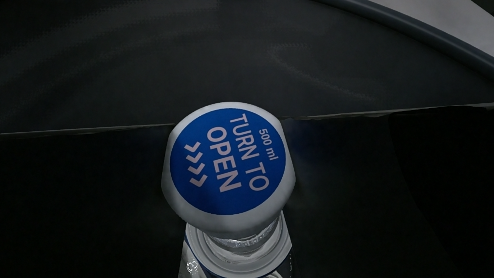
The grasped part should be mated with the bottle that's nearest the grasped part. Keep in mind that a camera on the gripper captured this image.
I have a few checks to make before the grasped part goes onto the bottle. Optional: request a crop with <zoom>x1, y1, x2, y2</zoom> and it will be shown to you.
<zoom>130, 60, 330, 260</zoom>
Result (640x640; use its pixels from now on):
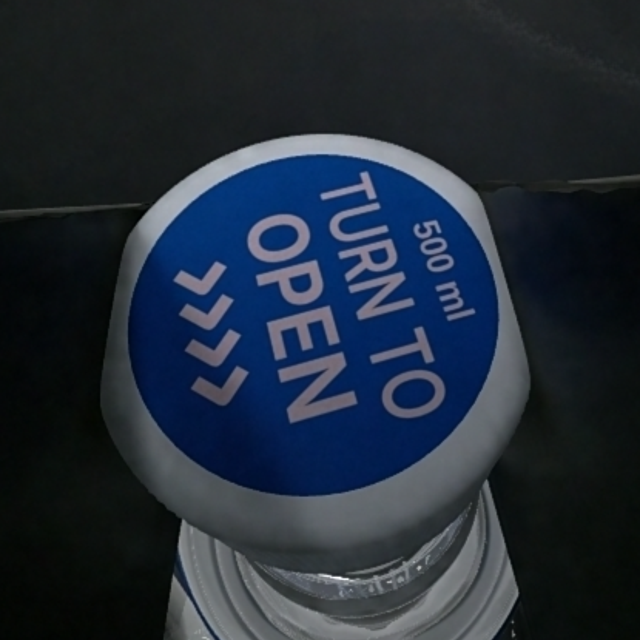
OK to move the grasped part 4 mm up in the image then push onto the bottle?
Not yet. That move goes the wrong way. Swing the grasped part's tail end 3° down in the image, pivoting on its leading end. Move the grasped part 4 mm down in the image. Then push it straight on.
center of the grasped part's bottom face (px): (331, 379)
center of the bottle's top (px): (347, 447)
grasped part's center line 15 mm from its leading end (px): (316, 311)
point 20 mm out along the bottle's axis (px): (338, 404)
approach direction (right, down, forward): [0.00, 0.43, 0.90]
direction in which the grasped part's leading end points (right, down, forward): [0.01, 0.48, 0.88]
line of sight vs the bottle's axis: 9°
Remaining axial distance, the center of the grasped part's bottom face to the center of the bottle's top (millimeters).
Unclear from nearly end-on: probably 6 to 17 mm. A side view would settle it.
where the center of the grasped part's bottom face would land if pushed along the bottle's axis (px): (336, 403)
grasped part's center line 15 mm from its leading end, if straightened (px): (318, 323)
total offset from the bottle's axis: 5 mm
